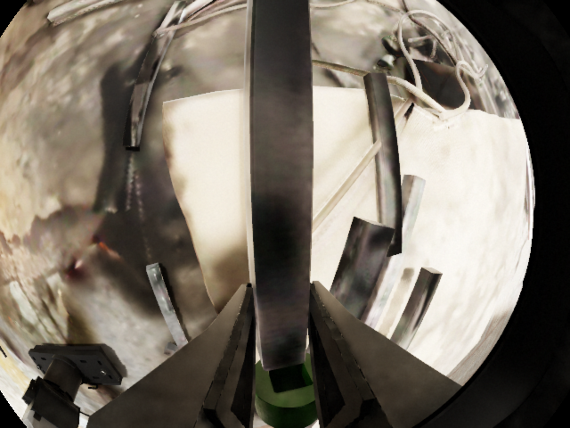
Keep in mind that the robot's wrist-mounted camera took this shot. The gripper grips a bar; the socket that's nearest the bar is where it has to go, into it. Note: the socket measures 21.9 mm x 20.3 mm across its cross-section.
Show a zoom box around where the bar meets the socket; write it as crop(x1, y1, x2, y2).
crop(180, 170, 410, 400)
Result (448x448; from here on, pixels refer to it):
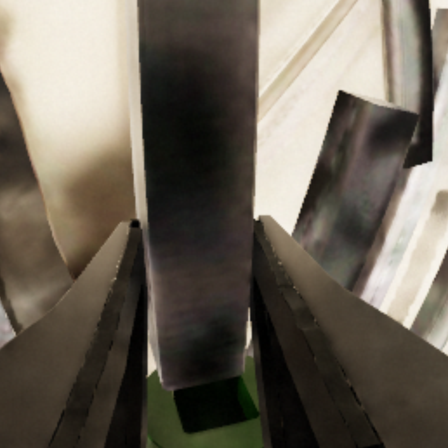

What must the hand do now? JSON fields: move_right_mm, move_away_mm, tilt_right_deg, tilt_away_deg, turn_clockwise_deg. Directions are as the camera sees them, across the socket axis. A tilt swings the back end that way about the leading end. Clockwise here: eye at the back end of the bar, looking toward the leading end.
{"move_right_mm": 4.8, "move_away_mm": 0.3, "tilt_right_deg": 0, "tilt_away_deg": 1, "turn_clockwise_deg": 1}

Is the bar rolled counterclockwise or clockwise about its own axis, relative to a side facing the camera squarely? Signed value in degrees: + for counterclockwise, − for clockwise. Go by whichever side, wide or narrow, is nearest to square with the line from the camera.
14.3

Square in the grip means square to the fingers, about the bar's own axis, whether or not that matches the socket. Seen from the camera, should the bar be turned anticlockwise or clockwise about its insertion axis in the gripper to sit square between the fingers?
Clockwise

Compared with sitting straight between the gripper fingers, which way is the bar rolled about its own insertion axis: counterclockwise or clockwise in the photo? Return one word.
counterclockwise

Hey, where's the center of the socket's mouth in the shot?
(213, 400)

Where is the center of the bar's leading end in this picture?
(195, 357)

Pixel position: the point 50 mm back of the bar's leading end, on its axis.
(190, 196)

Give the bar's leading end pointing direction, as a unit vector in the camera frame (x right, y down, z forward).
[0.01, 0.97, 0.24]

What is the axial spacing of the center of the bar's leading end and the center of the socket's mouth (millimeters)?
20.9 mm

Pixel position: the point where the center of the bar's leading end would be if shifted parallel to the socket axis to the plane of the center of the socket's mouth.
(196, 401)

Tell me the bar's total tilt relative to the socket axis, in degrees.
1.2 degrees
